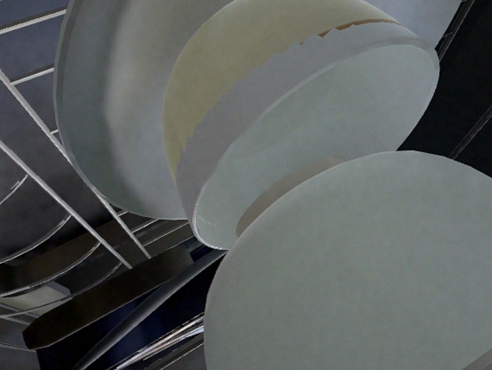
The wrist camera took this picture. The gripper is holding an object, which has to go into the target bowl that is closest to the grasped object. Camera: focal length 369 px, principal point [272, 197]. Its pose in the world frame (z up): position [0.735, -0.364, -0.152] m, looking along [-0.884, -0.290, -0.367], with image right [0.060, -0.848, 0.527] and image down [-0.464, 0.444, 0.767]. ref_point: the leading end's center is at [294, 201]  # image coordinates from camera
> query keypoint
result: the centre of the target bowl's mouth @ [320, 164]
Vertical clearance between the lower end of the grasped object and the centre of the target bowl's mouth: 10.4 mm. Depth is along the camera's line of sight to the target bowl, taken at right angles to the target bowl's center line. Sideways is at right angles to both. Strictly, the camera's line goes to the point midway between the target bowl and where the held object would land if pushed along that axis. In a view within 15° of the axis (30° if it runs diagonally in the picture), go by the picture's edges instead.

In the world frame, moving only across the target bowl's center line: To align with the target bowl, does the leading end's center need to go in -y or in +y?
-y
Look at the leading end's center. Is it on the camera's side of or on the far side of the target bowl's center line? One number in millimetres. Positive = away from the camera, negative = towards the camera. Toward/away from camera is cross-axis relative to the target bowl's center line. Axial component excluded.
-12.4
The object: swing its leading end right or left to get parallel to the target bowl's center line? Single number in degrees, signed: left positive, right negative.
0
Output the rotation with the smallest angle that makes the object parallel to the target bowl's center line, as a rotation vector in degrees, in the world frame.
[0, 0, 0]
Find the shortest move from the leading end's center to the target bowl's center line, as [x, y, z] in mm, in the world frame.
[-4.4, -20.2, 0.0]
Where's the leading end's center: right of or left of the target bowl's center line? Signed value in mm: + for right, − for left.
-16.5
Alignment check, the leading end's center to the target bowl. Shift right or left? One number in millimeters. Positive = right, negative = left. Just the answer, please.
+16.5
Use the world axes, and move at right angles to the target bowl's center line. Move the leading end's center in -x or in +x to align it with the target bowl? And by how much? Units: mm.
-x, 4.4 mm
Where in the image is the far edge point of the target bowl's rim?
[338, 197]
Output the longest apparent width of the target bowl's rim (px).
288 px
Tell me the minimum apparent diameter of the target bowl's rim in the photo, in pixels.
109 px
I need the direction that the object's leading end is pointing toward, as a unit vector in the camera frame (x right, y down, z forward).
[-0.52, -0.77, 0.37]
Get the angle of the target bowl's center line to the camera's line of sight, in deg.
69°
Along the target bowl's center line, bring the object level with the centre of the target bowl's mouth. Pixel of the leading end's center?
[279, 180]
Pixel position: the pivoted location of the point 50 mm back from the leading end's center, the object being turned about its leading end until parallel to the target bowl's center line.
[380, 322]
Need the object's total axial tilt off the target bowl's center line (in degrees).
0°
